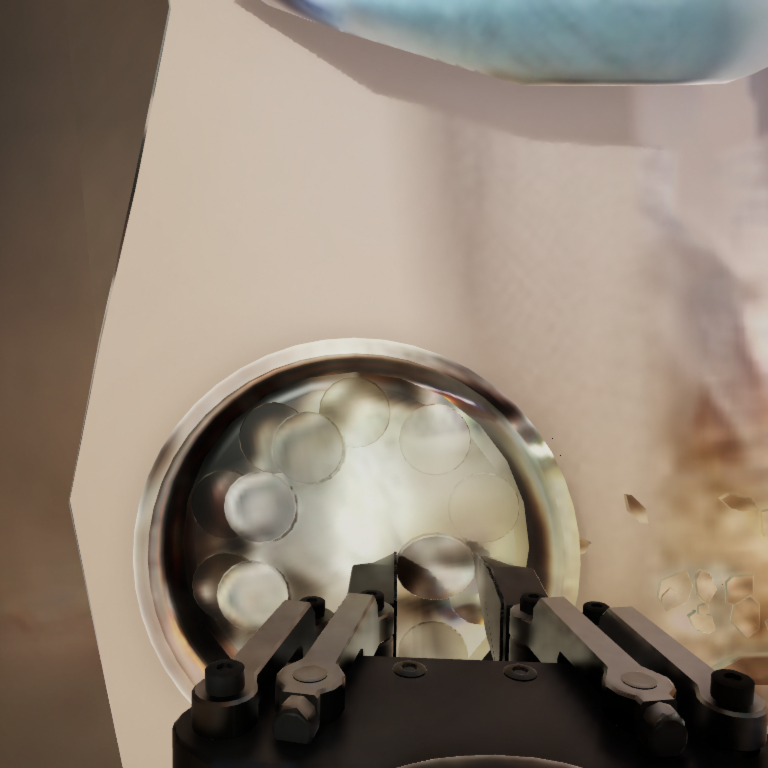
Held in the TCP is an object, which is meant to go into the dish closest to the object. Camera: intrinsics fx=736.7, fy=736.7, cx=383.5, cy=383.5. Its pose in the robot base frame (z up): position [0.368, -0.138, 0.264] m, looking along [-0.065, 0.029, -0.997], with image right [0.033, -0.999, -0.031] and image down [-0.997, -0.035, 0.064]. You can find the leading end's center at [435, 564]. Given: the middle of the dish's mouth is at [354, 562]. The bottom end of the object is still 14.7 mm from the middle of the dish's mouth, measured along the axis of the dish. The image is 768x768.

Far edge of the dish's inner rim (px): [343, 763]
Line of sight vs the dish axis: 18°
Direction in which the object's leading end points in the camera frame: [0.02, -0.41, 0.91]
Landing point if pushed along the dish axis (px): [433, 551]
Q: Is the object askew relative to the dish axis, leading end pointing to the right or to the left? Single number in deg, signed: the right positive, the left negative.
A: -2
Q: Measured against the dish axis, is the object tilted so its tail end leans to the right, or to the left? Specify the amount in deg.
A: 2° right
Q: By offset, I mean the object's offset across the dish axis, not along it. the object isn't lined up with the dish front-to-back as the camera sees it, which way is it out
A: forward, toward the camera
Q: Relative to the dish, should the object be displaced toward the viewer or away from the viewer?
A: Away from the viewer
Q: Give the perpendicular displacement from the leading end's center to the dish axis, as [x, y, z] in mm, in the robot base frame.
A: [-4.9, 25.9, 0.0]
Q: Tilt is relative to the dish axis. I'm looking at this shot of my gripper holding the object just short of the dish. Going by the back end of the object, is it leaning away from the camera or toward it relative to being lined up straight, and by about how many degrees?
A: Away from the camera, 21°
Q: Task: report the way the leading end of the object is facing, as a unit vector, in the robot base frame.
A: [0.35, 0.02, -0.94]
